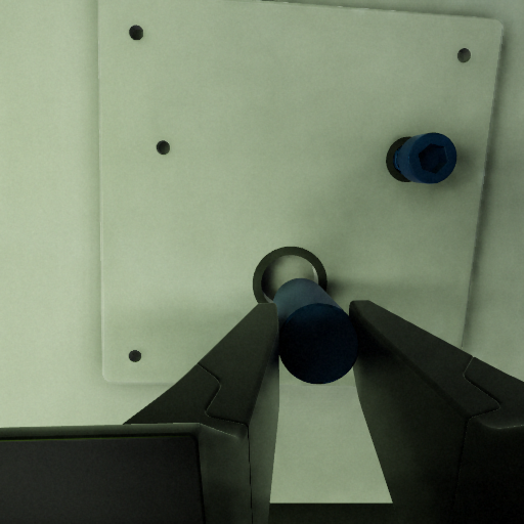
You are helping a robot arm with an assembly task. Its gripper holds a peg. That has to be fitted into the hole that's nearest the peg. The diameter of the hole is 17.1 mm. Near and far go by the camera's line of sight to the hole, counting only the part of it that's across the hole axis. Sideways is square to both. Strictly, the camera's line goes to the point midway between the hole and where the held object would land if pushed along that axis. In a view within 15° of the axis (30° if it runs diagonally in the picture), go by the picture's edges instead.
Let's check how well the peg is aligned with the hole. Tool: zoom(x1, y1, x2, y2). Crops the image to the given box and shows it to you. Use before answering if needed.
zoom(140, 220, 390, 470)
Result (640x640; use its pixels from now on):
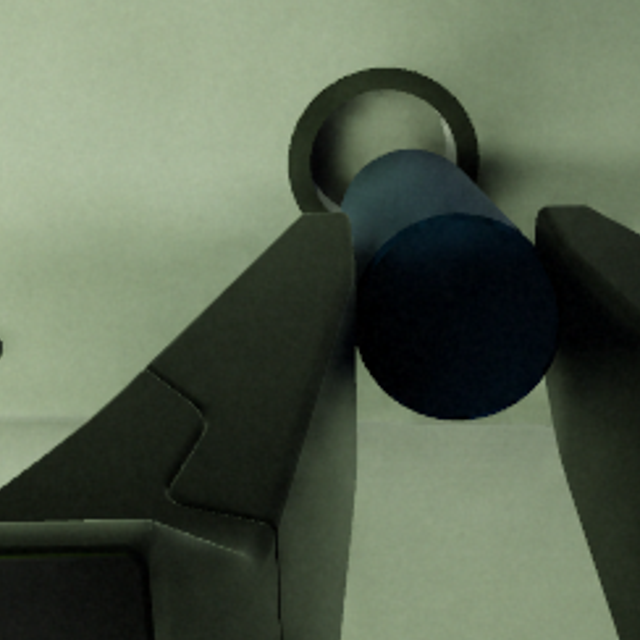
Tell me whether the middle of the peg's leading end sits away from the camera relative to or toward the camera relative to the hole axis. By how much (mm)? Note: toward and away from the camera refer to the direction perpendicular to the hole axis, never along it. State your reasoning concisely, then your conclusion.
Leading end at (410,218), hole at (383,162)
Gap along the axis ≈ 2.5 mm
Pushed straight in, it lands at (407,212)
Its miss has a component of 54.8 px away from the camera
Scale that way ≈ 8.28 px/mm
Offset = 54.8 / 8.28 = 6.6 mm
Answer: 6.6 mm away
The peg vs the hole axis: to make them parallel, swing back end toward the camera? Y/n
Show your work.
Leading end at (410,218)
30 mm back along its center line: (435,269)
If it were straight, that would be at (457,308)
The difference has a component of 43.2 px toward the camera
At about 10.33 px/mm, that's 43.2 / 10.33 = 4.2 mm
Its back end leans asin(4.2 / 30) = 8° that way, so its leading end points away from the camera
Answer: no
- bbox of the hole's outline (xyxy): [310, 89, 457, 234]
